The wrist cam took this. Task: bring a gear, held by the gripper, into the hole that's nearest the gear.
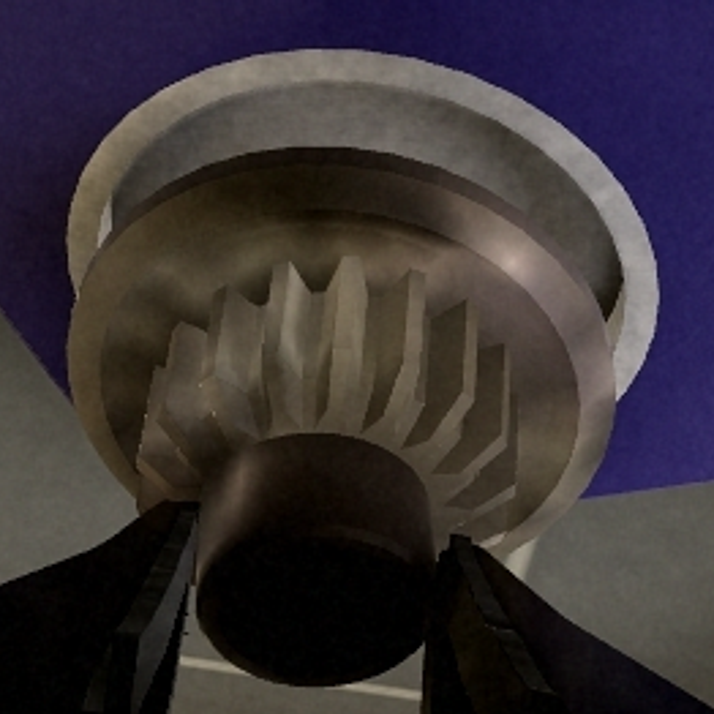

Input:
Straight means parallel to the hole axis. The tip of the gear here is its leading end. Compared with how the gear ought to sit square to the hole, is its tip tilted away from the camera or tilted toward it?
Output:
Away from the camera
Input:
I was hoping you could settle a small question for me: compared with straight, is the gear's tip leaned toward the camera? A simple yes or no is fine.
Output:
No
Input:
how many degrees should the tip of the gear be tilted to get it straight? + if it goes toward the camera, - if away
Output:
+7°
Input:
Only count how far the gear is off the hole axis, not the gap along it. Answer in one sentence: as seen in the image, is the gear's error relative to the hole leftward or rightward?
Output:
Its error is leftward.
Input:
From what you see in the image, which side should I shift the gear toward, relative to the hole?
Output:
The right
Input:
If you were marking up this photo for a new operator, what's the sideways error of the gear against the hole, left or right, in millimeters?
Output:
Left, 0.9 mm
